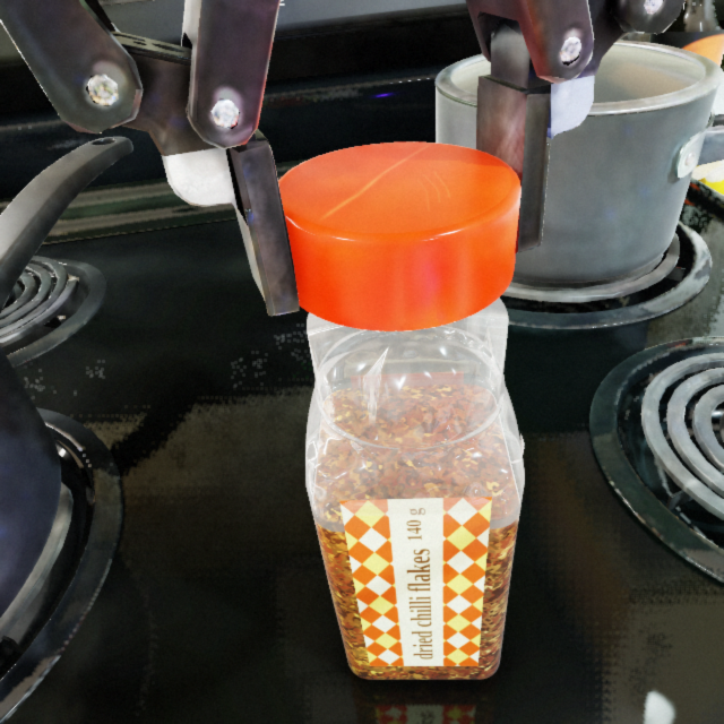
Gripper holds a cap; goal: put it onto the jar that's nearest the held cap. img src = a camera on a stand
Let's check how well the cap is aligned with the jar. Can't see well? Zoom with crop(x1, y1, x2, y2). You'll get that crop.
crop(230, 90, 590, 450)
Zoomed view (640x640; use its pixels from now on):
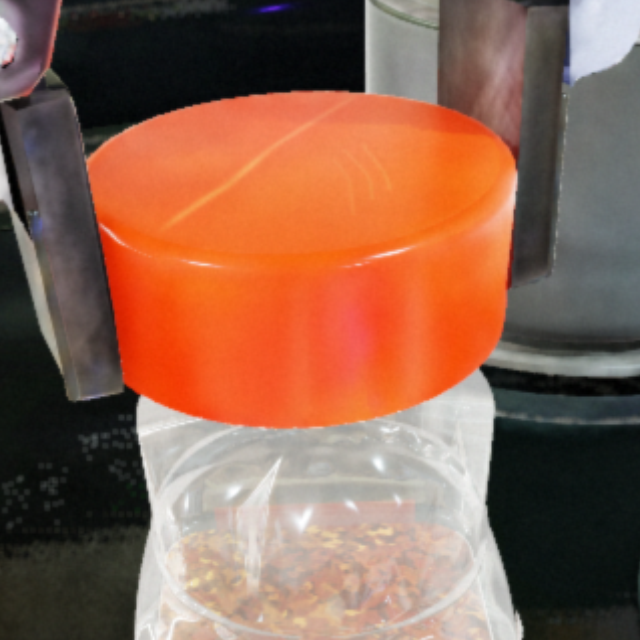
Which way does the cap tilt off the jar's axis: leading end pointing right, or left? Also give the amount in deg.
Left, 0.5 deg
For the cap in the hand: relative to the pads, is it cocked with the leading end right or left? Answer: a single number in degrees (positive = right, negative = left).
-1.0
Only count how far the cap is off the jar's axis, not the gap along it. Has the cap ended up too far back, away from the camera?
Yes
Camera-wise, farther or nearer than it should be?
Farther
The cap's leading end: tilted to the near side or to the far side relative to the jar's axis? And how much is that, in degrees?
Far side, 0.5 deg
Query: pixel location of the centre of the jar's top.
(312, 399)
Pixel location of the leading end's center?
(297, 313)
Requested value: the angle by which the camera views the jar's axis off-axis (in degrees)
56.2 deg
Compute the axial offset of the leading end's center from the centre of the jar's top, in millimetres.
11.1 mm
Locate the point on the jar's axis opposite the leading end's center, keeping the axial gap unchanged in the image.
(310, 330)
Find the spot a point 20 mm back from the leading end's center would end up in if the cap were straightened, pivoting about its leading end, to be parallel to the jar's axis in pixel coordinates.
(290, 173)
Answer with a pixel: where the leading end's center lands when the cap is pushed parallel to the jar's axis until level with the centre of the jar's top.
(300, 381)
